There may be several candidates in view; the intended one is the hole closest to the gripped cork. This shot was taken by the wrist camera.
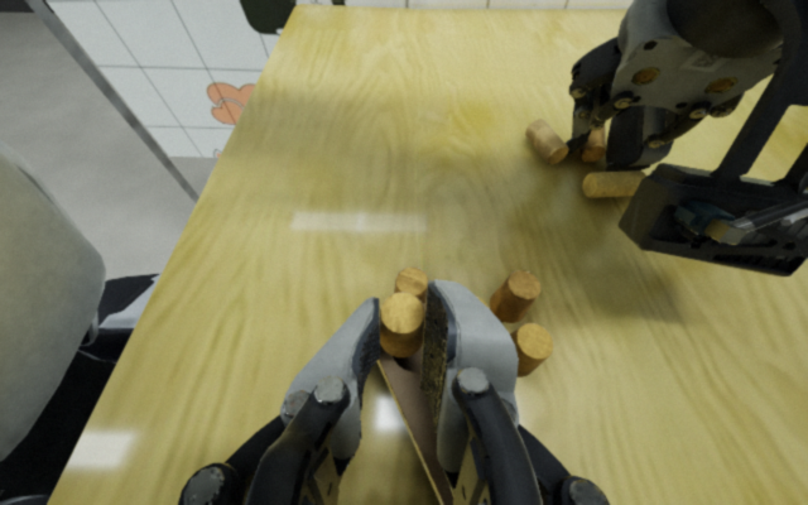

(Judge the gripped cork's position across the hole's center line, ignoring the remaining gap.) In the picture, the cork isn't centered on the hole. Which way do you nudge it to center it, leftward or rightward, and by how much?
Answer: Rightward, 6.9 mm
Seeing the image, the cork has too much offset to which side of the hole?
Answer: The left
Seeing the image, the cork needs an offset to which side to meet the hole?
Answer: The right
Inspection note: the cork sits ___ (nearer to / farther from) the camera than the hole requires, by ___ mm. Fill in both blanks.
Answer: Farther from, 4.7 mm
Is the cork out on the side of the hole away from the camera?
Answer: Yes
